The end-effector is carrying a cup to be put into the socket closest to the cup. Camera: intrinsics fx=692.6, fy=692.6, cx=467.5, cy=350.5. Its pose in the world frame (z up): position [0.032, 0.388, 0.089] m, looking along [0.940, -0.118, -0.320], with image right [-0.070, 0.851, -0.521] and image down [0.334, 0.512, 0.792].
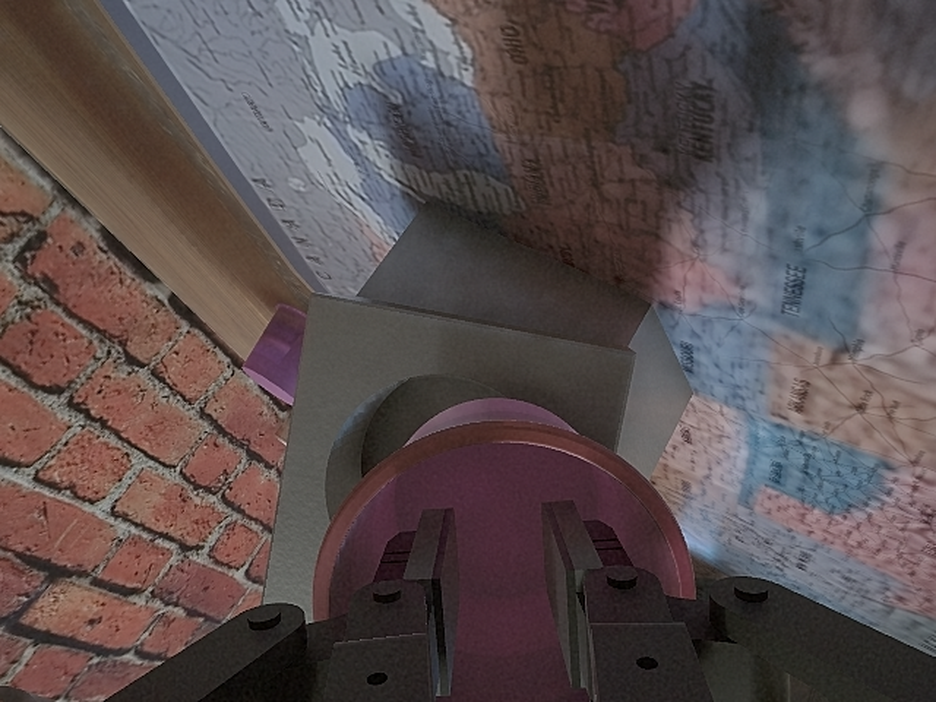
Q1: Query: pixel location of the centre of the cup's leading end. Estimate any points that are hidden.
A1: (495, 501)
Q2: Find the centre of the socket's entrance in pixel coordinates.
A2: (438, 493)
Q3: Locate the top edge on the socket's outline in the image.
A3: (438, 374)
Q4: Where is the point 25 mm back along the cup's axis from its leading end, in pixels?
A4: (498, 543)
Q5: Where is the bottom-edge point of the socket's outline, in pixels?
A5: (438, 610)
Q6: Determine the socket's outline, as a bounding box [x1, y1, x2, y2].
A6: [325, 374, 558, 610]
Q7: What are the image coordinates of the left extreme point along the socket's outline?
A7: (324, 488)
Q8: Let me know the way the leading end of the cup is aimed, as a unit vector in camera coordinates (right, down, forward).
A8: [0.01, -0.17, 0.99]
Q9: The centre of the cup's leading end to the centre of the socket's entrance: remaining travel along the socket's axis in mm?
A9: 7.9 mm
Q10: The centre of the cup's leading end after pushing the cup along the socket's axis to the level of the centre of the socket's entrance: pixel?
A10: (499, 493)
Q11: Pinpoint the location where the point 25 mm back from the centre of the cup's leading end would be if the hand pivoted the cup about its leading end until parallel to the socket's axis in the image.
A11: (481, 530)
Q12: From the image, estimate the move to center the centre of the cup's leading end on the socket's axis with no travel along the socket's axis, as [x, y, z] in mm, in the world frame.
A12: [4.0, -14.3, 8.1]
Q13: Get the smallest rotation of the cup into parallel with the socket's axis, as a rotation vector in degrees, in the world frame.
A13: [5, -1, 10]
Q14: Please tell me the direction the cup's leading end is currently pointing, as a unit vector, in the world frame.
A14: [0.87, -0.19, -0.45]
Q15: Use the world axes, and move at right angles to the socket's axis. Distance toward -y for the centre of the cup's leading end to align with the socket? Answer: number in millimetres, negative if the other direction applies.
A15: 14.3
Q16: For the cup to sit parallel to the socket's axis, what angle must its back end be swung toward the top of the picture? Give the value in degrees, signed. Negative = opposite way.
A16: 7
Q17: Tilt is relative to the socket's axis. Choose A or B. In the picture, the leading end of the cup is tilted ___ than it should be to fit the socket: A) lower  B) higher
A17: B
